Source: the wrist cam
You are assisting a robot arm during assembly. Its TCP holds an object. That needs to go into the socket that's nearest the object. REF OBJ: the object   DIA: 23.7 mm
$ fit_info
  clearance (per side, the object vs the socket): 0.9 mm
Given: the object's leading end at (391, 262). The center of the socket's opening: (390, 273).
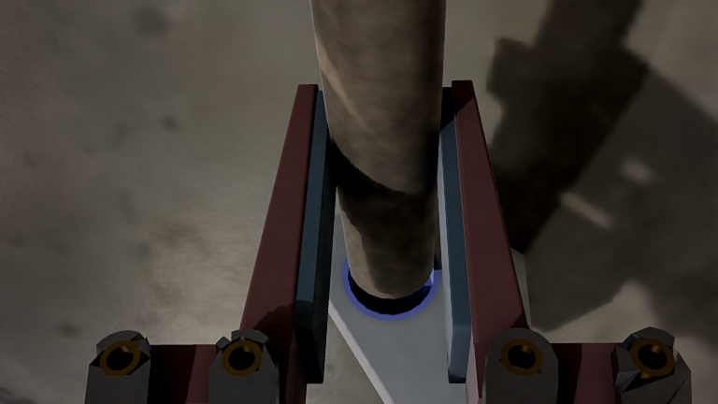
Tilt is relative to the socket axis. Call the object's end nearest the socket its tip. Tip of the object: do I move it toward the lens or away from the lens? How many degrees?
Away from the lens, 6°
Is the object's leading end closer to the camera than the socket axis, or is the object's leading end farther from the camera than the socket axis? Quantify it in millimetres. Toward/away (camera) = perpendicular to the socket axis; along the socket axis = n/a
Closer, 1.8 mm
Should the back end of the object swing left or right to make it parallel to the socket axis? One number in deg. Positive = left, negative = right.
1
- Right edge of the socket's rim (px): (433, 269)
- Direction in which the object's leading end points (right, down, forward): [0.06, 0.52, 0.85]
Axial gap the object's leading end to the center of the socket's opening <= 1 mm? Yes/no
No
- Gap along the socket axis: 13.2 mm
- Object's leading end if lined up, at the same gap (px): (388, 257)
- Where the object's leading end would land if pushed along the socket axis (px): (392, 278)
